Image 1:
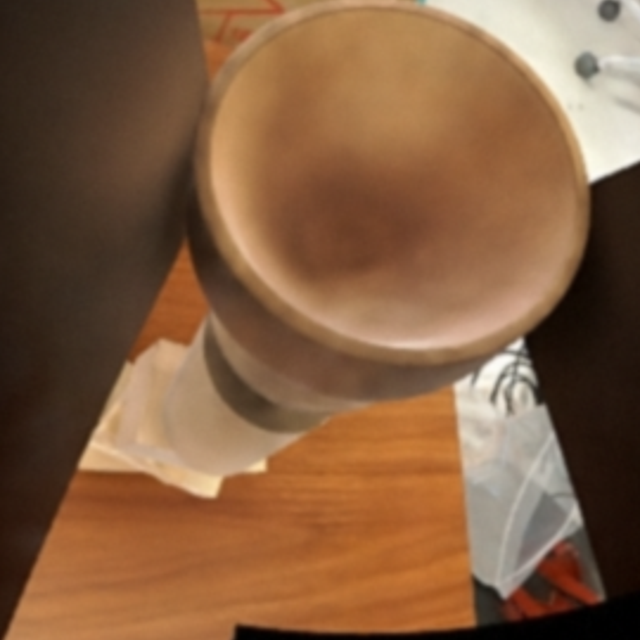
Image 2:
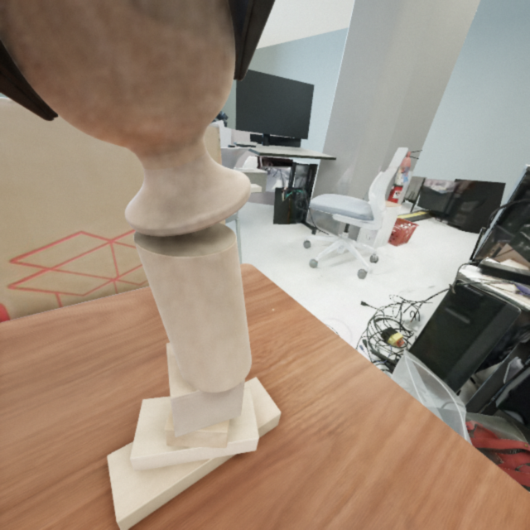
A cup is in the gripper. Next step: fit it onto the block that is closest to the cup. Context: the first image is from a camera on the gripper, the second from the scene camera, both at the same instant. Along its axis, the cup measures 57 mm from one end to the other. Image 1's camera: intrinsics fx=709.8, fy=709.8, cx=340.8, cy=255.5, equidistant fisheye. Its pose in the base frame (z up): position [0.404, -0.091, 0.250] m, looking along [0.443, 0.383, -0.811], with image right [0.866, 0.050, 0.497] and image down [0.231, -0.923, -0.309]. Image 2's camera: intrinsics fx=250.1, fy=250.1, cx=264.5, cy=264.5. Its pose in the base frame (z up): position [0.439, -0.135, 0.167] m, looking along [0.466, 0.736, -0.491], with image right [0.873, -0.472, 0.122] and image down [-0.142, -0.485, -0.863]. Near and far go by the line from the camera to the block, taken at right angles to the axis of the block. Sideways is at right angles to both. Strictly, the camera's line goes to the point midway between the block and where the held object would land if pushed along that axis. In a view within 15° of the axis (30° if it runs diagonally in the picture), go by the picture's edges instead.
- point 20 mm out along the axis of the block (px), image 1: [336, 326]
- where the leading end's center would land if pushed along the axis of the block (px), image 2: [192, 223]
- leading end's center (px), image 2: [192, 203]
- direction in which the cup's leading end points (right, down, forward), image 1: [-0.19, 0.33, 0.92]

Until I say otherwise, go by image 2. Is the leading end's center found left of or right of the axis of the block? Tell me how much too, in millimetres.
right, 1.6 mm

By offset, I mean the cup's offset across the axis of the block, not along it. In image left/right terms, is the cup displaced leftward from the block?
No
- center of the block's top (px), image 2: [188, 233]

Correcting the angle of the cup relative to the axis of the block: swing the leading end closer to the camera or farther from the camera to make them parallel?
closer

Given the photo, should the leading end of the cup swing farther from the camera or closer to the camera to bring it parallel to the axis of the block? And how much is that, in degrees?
closer, 7°
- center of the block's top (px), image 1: [283, 350]
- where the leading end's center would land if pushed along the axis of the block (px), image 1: [303, 312]
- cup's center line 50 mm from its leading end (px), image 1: [390, 187]

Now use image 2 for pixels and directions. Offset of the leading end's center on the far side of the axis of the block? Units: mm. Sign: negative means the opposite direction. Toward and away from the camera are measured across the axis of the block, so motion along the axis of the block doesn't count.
8.7

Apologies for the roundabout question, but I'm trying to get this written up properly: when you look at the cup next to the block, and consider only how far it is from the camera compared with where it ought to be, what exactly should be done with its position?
Move it closer to the camera
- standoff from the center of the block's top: 7.4 mm
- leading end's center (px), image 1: [321, 302]

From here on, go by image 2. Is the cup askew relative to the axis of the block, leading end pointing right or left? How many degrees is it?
right, 18°

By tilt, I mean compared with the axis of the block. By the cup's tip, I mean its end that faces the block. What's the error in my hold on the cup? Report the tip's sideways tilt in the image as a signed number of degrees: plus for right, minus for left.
18°
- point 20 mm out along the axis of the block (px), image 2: [186, 168]
